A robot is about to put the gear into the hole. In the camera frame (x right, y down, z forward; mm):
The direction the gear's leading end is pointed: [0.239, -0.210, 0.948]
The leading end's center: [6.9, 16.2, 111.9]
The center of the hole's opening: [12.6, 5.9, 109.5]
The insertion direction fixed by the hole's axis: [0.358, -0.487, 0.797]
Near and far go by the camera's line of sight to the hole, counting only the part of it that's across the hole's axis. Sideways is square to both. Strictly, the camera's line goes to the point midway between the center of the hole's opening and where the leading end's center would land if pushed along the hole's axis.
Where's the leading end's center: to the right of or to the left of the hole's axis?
Left
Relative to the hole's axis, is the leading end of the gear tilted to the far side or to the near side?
Far side
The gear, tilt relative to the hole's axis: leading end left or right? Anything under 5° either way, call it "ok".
ok
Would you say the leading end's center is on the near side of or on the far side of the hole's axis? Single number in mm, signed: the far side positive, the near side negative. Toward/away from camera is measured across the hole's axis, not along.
+11
